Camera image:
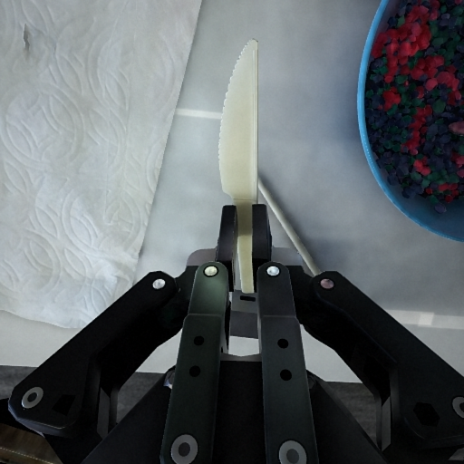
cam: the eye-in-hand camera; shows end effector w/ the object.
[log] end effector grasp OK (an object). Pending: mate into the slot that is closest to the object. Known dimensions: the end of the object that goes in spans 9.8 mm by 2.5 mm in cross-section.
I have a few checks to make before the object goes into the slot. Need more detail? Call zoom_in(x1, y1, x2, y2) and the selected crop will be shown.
zoom_in(200, 230, 300, 330)
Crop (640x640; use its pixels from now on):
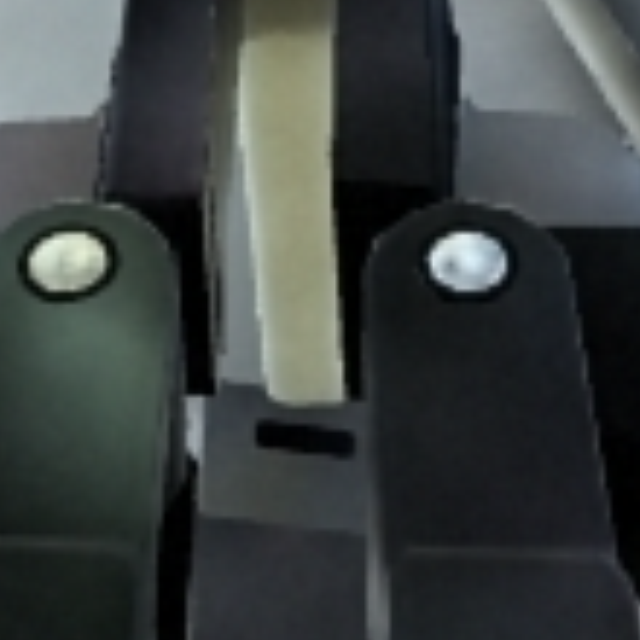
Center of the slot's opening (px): [305, 439]
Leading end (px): [312, 396]
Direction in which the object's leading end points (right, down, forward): [0.06, 0.67, 0.74]
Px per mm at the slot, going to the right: 9.8
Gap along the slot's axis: 4.1 mm
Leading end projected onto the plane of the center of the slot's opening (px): [304, 417]
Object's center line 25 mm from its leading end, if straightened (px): [363, 254]
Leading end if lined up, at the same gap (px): [312, 418]
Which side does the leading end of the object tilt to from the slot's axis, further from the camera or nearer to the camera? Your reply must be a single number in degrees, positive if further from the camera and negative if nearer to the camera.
4
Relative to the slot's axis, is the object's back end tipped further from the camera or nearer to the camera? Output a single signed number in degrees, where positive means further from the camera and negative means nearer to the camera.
-4
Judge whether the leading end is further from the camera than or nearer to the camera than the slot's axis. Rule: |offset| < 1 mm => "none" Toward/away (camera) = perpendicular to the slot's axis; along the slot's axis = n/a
Further
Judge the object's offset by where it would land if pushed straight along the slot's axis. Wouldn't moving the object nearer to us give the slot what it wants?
Yes
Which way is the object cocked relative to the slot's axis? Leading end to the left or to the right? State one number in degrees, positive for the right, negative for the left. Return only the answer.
11
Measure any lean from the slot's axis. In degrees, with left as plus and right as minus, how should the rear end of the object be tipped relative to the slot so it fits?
-11°
